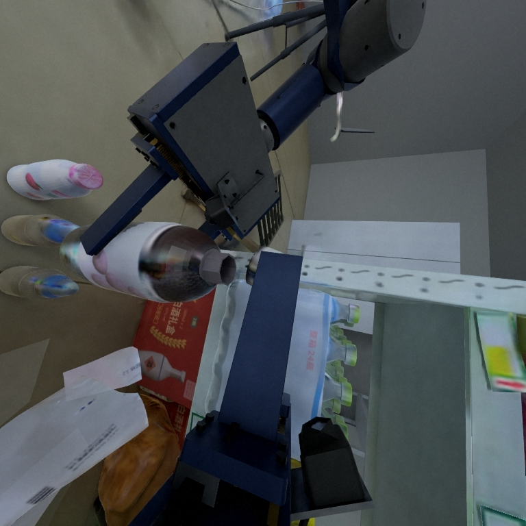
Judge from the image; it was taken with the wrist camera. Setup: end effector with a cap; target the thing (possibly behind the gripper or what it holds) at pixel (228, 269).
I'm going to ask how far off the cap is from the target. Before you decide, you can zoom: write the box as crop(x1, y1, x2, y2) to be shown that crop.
crop(190, 210, 290, 310)
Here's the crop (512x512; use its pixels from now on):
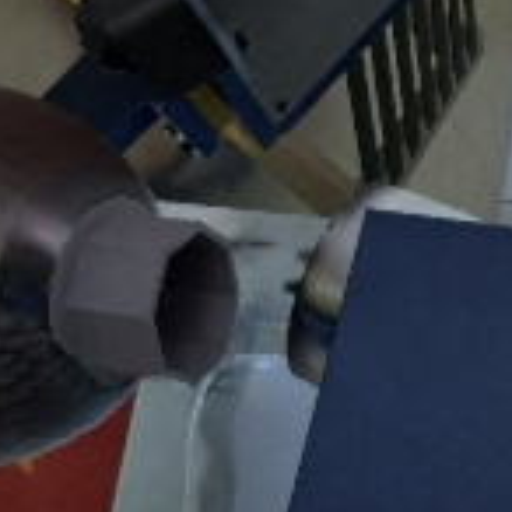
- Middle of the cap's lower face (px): (345, 281)
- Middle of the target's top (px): (198, 305)
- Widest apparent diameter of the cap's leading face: 215 px
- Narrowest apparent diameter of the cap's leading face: 76 px
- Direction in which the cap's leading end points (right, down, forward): [-0.87, -0.37, 0.33]
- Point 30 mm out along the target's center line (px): (375, 328)
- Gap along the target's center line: 24.1 mm
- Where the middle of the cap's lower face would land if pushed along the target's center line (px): (205, 265)

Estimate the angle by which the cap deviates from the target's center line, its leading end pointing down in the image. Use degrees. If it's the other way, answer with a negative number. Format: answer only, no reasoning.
-16

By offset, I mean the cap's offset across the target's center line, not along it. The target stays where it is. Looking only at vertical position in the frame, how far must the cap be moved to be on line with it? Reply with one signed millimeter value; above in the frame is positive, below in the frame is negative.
-6.3 mm

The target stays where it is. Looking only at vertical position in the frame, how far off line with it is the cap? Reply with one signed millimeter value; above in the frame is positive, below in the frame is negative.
+6.3 mm
